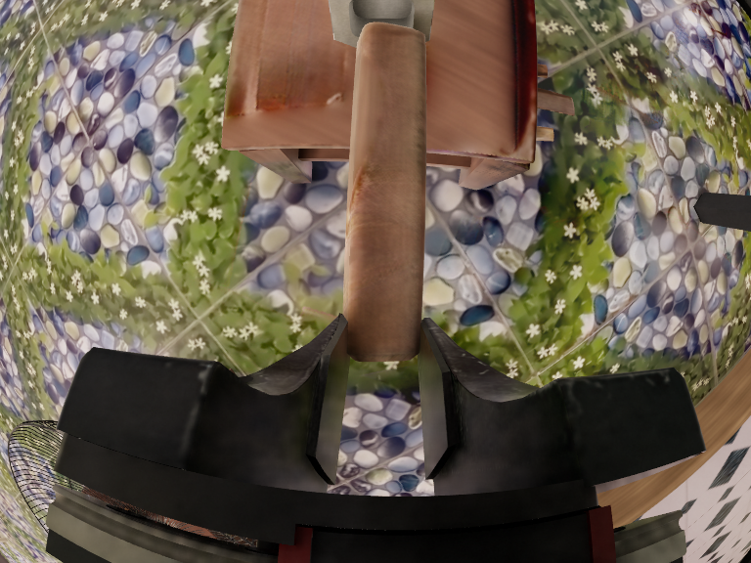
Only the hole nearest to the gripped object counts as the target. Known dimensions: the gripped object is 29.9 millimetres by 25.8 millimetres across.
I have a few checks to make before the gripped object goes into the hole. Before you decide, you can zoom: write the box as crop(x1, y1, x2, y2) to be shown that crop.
crop(190, 0, 550, 360)
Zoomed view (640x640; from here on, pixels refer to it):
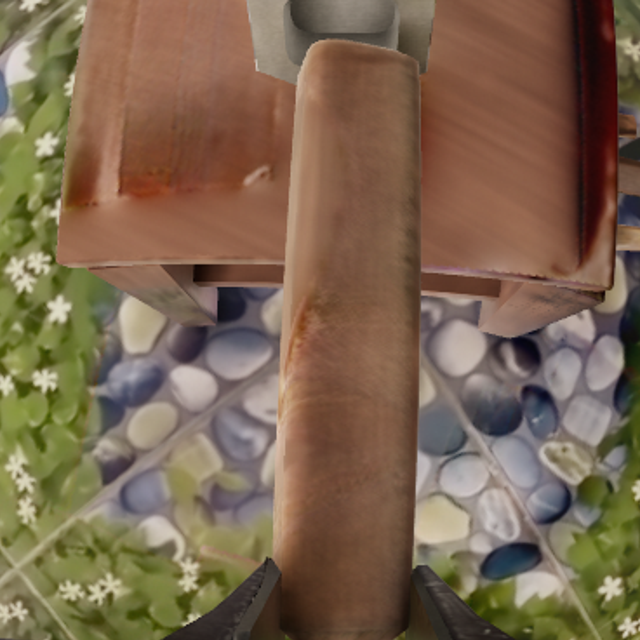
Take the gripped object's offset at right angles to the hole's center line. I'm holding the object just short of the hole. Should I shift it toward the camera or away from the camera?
I should shift it toward the camera.
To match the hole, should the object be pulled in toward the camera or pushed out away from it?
Pulled in
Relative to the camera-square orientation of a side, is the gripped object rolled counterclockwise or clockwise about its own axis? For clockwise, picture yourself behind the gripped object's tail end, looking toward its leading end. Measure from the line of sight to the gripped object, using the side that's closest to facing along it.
clockwise
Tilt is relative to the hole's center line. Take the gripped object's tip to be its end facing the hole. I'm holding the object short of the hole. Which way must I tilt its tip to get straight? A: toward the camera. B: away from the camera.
B
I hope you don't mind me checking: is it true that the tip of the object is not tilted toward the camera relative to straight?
No
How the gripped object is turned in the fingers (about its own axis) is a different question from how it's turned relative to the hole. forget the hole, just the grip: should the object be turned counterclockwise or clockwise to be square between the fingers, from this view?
counterclockwise
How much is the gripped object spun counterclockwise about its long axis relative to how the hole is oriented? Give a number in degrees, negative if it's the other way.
-16
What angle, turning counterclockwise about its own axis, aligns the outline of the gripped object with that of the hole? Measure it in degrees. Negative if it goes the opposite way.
16
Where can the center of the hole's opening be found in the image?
(341, 32)
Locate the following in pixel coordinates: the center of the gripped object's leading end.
(356, 66)
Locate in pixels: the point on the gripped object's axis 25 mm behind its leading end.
(355, 138)
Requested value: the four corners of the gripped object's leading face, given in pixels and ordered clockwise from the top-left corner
(318, 31), (419, 52), (389, 97), (299, 81)
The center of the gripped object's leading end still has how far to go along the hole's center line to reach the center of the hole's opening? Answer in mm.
8 mm
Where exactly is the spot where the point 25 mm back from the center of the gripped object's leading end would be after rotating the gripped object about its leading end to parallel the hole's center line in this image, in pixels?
(356, 124)
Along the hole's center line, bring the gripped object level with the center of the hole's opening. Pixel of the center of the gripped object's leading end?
(357, 49)
